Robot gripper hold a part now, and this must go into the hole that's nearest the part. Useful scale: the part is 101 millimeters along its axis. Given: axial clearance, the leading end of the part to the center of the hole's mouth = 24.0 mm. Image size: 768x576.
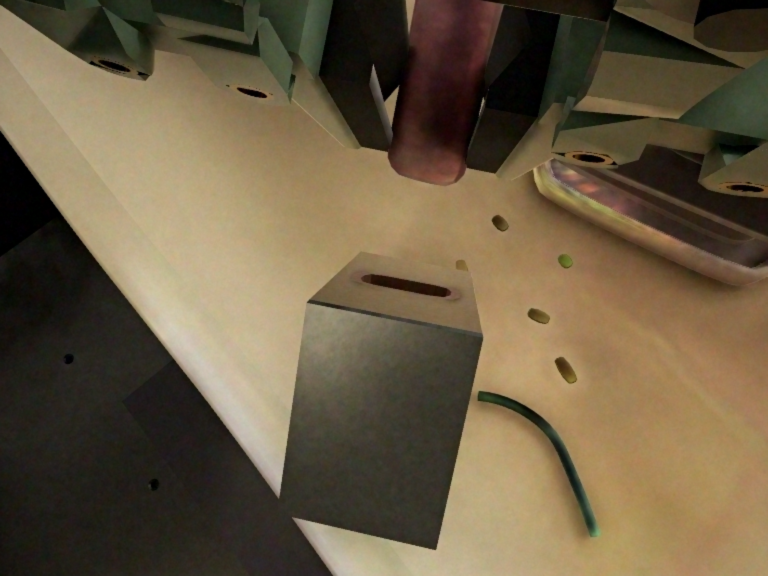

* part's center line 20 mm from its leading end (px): [442, 92]

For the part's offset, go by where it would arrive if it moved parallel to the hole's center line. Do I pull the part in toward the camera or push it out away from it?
Pull it in toward the camera, 2.6 mm.

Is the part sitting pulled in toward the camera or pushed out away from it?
Pushed out away from the camera, 2.6 mm.

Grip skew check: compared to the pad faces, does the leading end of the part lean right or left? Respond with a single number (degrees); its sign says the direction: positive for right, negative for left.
0.6

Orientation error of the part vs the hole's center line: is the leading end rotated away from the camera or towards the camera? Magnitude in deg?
0.4° away

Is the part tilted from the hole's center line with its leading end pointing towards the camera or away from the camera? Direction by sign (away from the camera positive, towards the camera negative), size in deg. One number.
0.4

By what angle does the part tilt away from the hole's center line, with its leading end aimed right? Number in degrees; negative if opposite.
-0.7
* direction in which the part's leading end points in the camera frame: [-0.18, 0.95, 0.24]
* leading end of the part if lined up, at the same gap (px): [425, 183]
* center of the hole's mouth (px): [406, 285]
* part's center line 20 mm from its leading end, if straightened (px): [441, 92]
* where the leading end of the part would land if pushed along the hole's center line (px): [406, 282]
